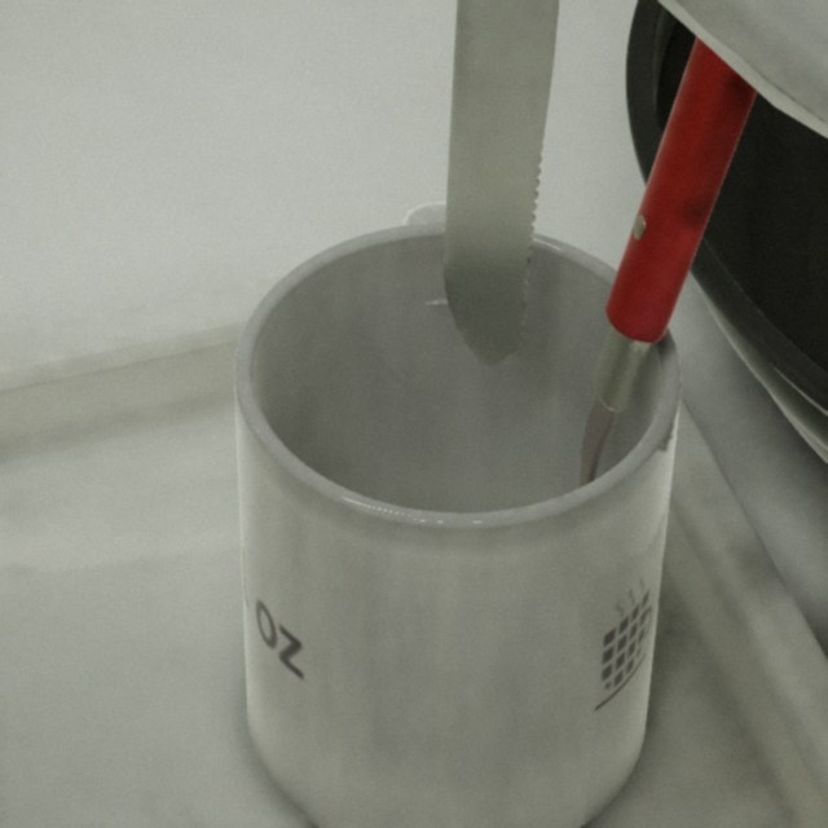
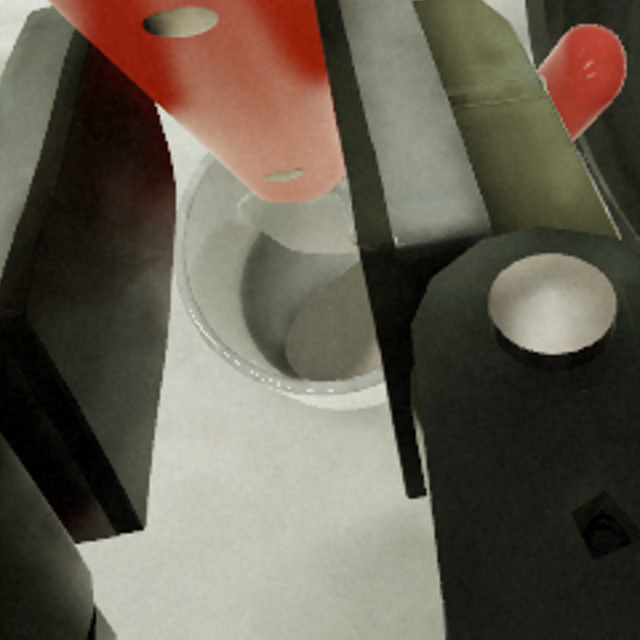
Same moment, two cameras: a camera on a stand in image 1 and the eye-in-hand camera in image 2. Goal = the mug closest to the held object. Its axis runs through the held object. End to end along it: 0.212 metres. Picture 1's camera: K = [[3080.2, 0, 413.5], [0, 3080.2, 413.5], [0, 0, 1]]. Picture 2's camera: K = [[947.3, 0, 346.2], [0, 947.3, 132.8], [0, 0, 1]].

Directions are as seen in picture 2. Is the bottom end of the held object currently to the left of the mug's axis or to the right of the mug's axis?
right

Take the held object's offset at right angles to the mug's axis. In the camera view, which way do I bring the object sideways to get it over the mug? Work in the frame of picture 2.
To the left

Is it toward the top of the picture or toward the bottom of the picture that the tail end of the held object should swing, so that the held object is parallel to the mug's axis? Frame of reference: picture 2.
up

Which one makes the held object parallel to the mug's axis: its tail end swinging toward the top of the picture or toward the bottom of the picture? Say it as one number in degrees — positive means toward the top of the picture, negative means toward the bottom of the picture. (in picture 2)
6

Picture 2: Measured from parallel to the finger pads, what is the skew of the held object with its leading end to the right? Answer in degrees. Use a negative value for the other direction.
0

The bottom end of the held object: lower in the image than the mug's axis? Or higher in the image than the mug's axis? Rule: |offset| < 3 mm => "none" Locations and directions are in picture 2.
lower
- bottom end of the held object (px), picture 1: (491, 365)
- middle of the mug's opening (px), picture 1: (458, 363)
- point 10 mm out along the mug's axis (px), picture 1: (459, 322)
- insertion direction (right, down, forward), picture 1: [-0.01, 0.72, 0.69]
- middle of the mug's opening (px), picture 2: (321, 238)
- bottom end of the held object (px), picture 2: (340, 251)
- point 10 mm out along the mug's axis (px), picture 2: (318, 229)
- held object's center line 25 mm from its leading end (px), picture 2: (334, 240)
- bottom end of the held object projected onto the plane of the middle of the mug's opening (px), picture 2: (341, 253)
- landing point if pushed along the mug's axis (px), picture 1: (491, 375)

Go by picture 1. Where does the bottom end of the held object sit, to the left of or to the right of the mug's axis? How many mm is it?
right, 6.1 mm

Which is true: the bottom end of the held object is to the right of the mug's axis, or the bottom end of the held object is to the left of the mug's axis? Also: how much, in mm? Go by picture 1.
right, 6.1 mm
